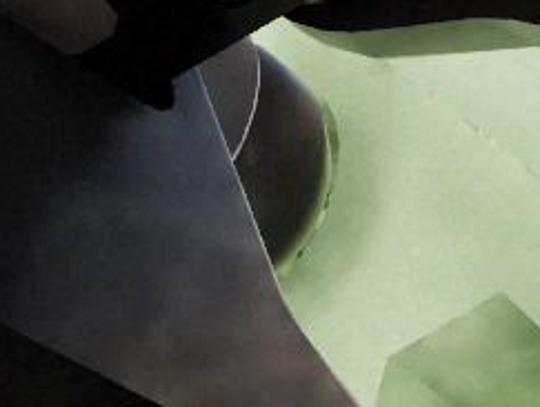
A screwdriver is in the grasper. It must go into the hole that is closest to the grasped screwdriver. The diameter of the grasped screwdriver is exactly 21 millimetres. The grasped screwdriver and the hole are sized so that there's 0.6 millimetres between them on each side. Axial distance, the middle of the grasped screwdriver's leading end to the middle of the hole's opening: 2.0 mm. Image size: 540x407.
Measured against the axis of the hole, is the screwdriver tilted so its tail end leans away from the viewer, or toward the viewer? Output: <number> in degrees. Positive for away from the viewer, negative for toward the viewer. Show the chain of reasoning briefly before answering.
If it were straight, the screwdriver would be seen about 53° from end-on
It's seen about 55° from end-on
Its tail end leans 55 - 53 = 2° away from the viewer, so its leading end points toward the viewer
Final answer: +2

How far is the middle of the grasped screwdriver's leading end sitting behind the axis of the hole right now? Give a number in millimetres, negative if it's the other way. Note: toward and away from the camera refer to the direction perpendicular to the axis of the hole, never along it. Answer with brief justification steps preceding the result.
Leading end at (276, 211), hole at (248, 192)
Gap along the axis ≈ 2.0 mm
Pushed straight in, it lands at (291, 223)
Its miss has a component of 53.5 px toward the viewer
Scale that way ≈ 6.93 px/mm
Offset = 53.5 / 6.93 = 7.7 mm
Final answer: -7.7

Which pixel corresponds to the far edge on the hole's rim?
(193, 151)

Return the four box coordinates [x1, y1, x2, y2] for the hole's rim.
[162, 82, 339, 314]

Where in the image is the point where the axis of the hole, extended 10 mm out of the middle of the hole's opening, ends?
(174, 137)

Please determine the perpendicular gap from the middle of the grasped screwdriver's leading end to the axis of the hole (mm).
7.7 mm
